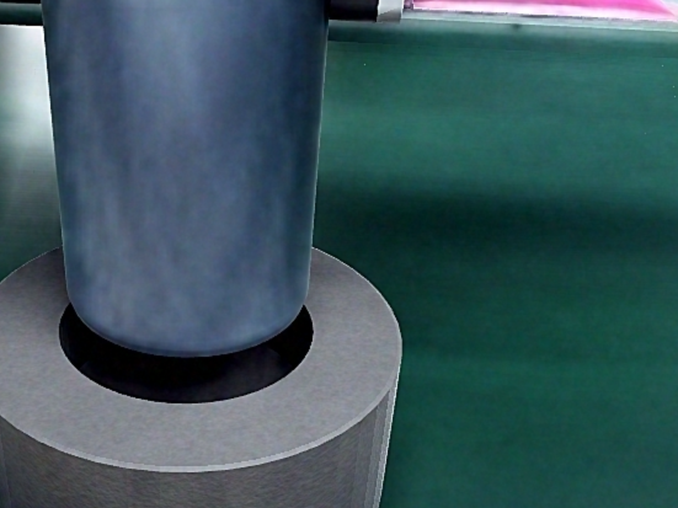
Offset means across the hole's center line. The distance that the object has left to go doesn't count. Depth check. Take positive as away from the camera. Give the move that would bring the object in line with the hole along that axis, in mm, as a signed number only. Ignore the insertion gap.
-7.6
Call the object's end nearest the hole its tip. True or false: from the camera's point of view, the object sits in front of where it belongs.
False
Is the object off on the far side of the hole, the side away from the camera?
Yes
